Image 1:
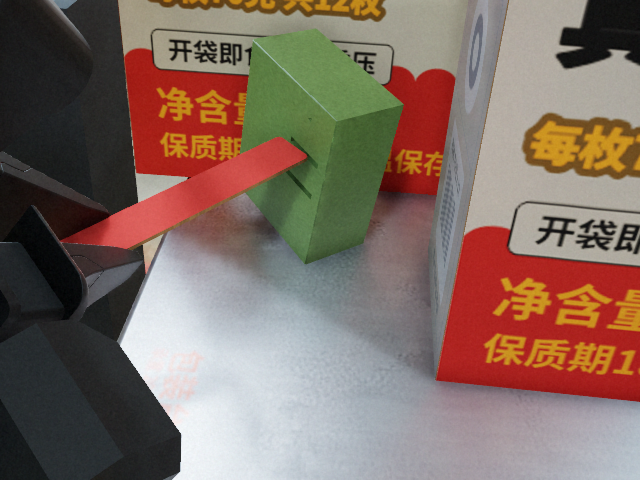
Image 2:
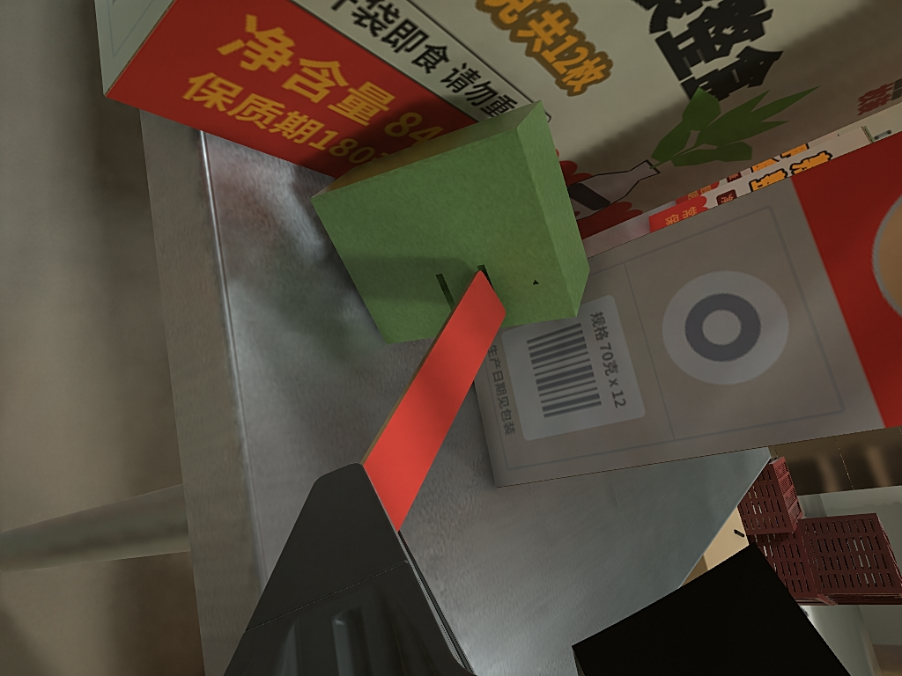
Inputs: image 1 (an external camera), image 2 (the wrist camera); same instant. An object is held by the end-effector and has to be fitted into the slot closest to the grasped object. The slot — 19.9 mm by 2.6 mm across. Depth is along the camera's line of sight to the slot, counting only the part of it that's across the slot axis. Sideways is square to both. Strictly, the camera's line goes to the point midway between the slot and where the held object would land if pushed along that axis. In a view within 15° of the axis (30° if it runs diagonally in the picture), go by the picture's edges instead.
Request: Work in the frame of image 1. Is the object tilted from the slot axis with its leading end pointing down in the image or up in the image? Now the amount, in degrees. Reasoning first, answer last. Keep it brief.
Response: Leading end at (294, 147)
50 mm back along its center line: (189, 199)
If it were straight, that would be at (180, 177)
The difference has a component of 22.8 px down in the image
At about 2.74 px/mm, that's 22.8 / 2.74 = 8.3 mm
Its rear end leans asin(8.3 / 50) = 10° that way, so its leading end points up in the image
=> up, 10°

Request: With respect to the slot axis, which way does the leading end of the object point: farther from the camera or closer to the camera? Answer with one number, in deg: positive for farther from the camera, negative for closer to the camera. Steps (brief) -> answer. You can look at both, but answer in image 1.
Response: If it were straight, the object would be seen about 60° from end-on
It's seen about 60° from end-on
Its rear end leans 60 - 60 = 0°
=> 0

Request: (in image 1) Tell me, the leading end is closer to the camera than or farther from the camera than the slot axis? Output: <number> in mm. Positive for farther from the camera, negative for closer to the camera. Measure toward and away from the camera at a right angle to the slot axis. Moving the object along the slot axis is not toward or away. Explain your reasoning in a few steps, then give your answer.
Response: Image 1: leading end at (294, 147), slot at (304, 152)
Image 2: leading end at (492, 291), slot at (490, 290)
Let g be the gap along the axis, d the offset away from image 1's camera, and s the offset downward in image 1
s ≈ -3.0 mm
In image 1 it looks 3.3 mm out along the axis: 0.86 g + 0.52 d = 3.3
In image 2 it looks 0.5 mm across the axis (right is positive): -1.0 d - 0.04 s = 0.5
Solving: g = 4.1 mm, d = -0.4 mm
=> -0.4

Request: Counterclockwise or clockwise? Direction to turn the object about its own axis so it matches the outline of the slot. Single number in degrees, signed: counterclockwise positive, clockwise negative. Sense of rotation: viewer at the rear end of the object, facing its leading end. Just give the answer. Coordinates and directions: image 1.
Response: -6

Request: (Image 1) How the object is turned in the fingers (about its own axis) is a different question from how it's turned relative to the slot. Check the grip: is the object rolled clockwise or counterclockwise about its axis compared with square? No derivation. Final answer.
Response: counterclockwise

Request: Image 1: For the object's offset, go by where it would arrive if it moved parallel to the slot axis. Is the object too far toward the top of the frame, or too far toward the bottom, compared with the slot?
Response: Too far toward the top

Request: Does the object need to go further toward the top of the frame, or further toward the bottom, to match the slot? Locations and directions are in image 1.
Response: Further toward the bottom
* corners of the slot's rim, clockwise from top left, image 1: (291, 136), (318, 164), (317, 169), (290, 141)
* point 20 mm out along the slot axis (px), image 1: (261, 164)
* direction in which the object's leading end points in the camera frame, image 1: [0.76, -0.44, 0.48]
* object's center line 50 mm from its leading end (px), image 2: (428, 407)
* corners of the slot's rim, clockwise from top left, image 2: (476, 265), (484, 264), (503, 314), (496, 315)
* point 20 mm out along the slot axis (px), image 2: (472, 323)
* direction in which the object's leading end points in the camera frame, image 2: [0.39, -0.68, 0.63]
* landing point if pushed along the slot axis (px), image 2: (495, 285)
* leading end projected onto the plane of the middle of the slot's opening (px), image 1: (302, 145)

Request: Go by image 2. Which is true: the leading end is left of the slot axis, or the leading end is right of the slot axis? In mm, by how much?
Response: right, 0.5 mm
